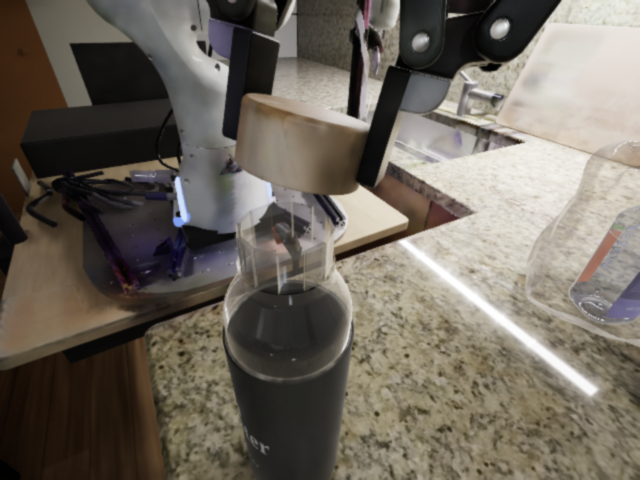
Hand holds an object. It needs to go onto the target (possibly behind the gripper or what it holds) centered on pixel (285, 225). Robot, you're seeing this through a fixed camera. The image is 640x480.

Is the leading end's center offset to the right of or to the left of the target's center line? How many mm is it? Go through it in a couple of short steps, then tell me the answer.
Leading end at (298, 171), target at (285, 225)
Gap along the axis ≈ 25.6 mm
Pushed straight on, it lands at (298, 225)
Its miss has a component of 13.2 px to the right
Scale that way ≈ 2.28 px/mm
Offset = 13.2 / 2.28 = 5.8 mm
=> right, 5.8 mm

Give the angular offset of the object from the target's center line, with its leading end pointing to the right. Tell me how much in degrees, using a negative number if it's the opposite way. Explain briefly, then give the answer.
Leading end at (298, 171)
20 mm back along its center line: (309, 119)
If it were straight, that would be at (297, 119)
The difference has a component of 12.5 px to the right
At about 2.75 px/mm, that's 12.5 / 2.75 = 4.5 mm
Its top leans asin(4.5 / 20) = 13° that way, so its leading end points to the left
=> -13

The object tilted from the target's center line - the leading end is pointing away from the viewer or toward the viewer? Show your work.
Leading end at (298, 171)
20 mm back along its center line: (309, 119)
If it were straight, that would be at (297, 119)
The difference has a component of 2.0 px away from the viewer
At about 0.79 px/mm, that's 2.0 / 0.79 = 2.5 mm
Its top leans asin(2.5 / 20) = 7° that way, so its leading end points toward the viewer
=> toward
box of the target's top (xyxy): [236, 201, 333, 256]
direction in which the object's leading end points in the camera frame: [-0.24, 0.86, 0.44]
